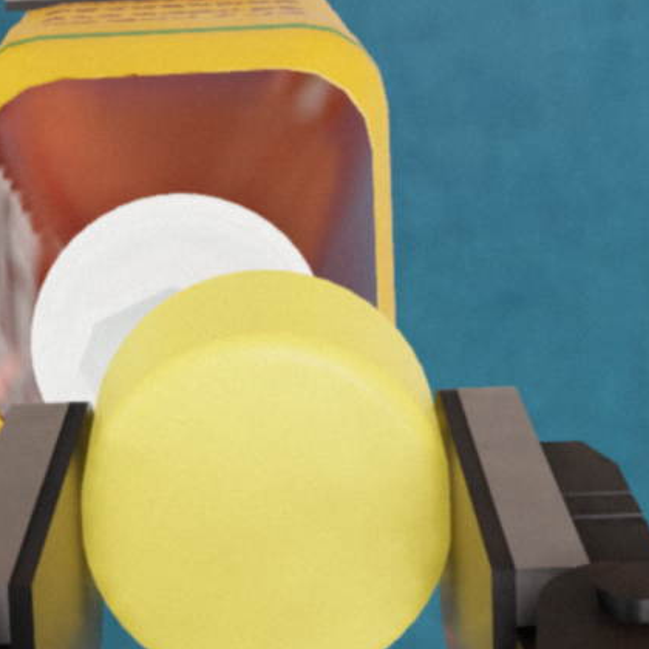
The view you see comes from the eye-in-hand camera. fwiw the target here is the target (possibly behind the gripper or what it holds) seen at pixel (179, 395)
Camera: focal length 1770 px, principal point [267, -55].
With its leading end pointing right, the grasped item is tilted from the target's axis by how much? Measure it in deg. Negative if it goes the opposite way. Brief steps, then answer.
Leading end at [264, 434]
10 mm back along its center line: [266, 482]
If it were straight, that would be at [268, 478]
The difference has a component of 2.8 px left
At about 11.81 px/mm, that's 2.8 / 11.81 = 0.2 mm
Its tail end leans asin(0.2 / 10) = 1° that way, so its leading end points right
=> 1

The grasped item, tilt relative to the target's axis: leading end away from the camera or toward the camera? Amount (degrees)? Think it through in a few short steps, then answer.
If it were straight, the grasped item would be seen about 21° from end-on
It's seen about 23° from end-on
Its tail end leans 23 - 21 = 2° away from the camera, so its leading end points toward the camera
=> 2° toward

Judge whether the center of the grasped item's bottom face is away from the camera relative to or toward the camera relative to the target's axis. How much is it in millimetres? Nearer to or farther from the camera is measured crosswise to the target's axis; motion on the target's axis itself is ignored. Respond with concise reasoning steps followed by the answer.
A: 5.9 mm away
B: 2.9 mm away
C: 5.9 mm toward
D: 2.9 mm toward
Leading end at [264, 434], target at [179, 395]
Gap along the axis ≈ 19.3 mm
Pushed straight on, it lands at [256, 363]
Its miss has a component of 27.9 px toward the camera
Scale that way ≈ 9.6 px/mm
Offset = 27.9 / 9.6 = 2.9 mm
=> D
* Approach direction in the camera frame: [-0.04, -0.10, 0.99]
